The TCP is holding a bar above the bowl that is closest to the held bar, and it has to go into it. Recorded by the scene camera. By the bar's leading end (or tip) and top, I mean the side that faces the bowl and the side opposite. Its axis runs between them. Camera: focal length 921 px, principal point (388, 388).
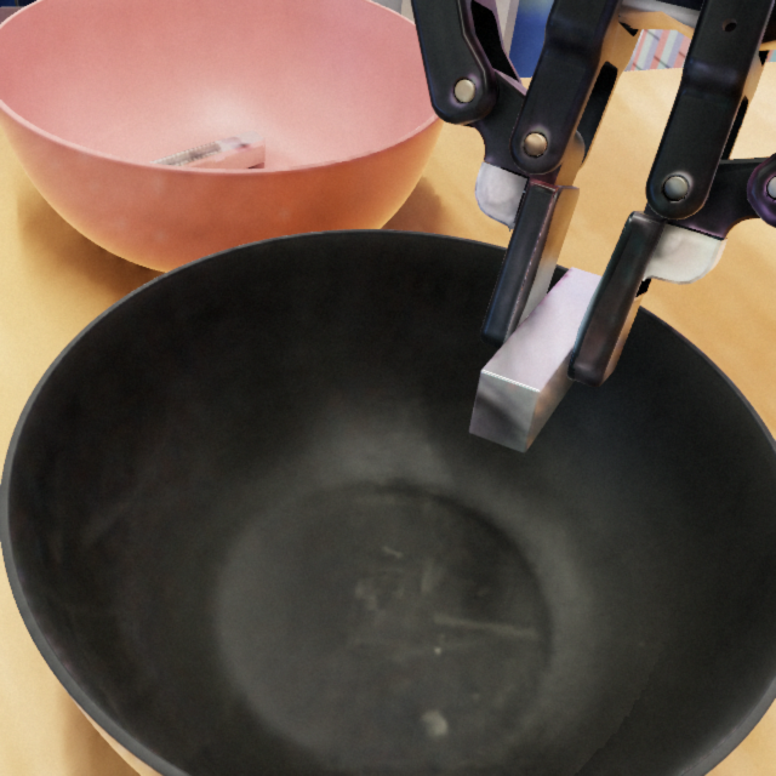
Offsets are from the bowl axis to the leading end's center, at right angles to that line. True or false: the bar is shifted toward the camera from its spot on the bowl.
False
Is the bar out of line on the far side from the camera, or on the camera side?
On the far side from the camera, 26 mm.
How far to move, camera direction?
26 mm toward the camera.
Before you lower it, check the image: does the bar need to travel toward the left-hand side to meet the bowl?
Yes
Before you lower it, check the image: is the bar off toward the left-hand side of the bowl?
No
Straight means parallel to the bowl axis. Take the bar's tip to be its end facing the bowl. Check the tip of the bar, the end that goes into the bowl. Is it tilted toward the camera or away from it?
Toward the camera
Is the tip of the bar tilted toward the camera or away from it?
toward
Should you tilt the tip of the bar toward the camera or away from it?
away
